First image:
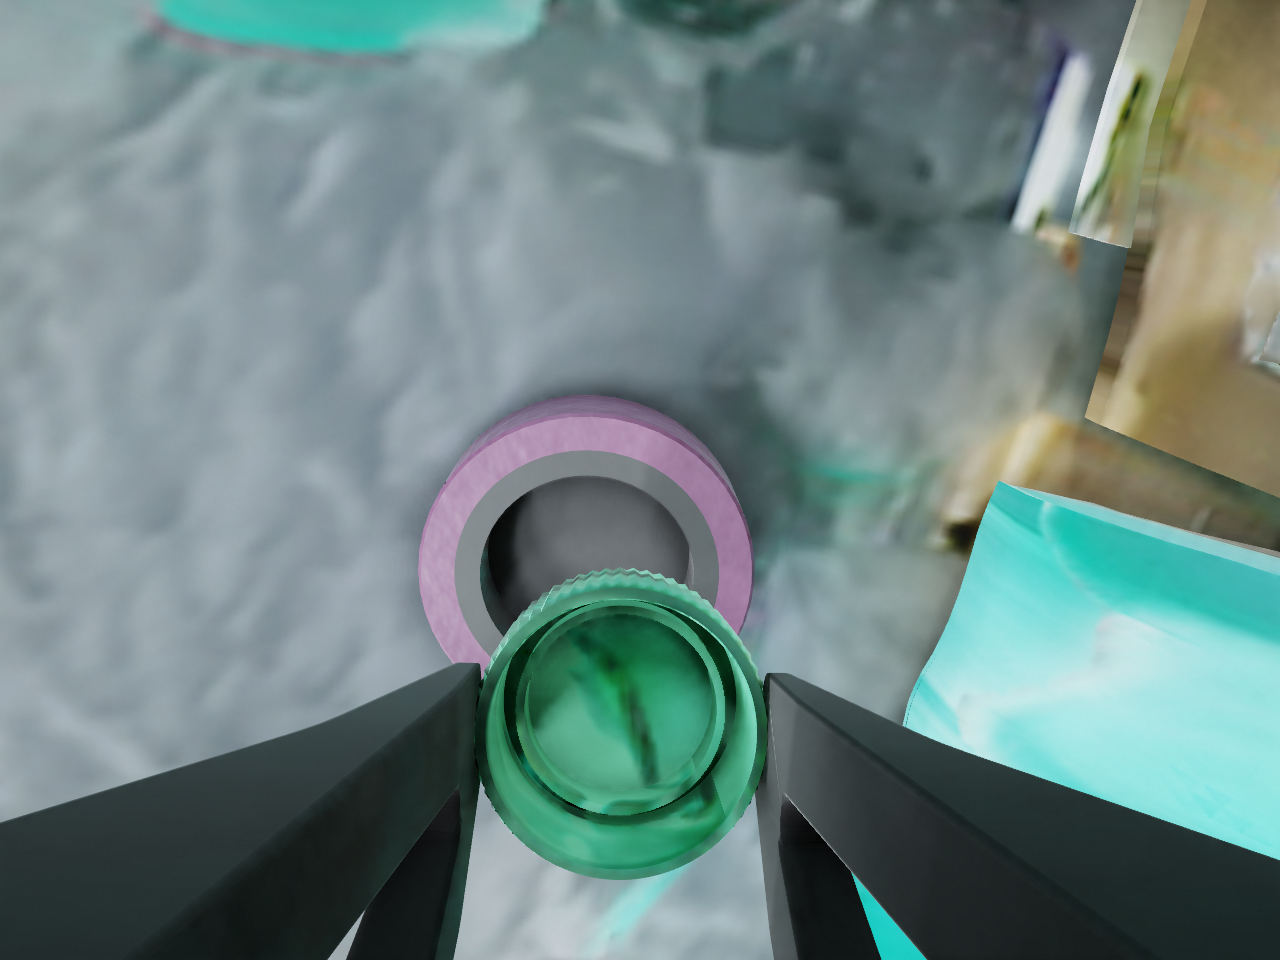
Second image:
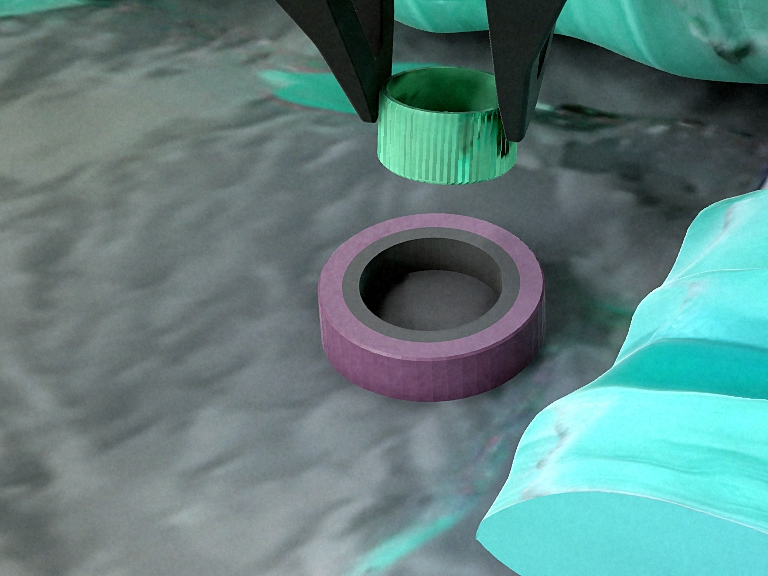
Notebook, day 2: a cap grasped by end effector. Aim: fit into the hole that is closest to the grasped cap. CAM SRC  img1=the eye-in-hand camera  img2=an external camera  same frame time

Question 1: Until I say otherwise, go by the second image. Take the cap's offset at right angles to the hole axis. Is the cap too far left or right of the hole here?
right

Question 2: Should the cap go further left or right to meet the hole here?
left

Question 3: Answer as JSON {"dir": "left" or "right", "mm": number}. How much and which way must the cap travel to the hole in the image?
{"dir": "left", "mm": 5}

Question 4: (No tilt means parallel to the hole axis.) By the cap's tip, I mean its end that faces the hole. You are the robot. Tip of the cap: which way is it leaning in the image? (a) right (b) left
b

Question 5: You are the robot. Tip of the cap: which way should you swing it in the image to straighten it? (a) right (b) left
a

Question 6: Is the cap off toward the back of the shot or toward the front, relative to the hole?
Toward the front

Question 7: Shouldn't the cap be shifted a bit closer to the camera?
No

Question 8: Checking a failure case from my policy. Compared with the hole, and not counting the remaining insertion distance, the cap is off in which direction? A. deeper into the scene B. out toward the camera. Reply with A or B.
B

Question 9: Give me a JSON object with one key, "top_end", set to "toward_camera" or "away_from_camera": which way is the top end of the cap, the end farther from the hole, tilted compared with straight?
{"top_end": "away_from_camera"}

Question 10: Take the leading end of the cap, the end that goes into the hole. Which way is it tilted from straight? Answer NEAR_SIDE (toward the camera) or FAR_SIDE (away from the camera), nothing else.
NEAR_SIDE

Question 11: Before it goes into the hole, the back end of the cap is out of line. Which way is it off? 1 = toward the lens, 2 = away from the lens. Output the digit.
2
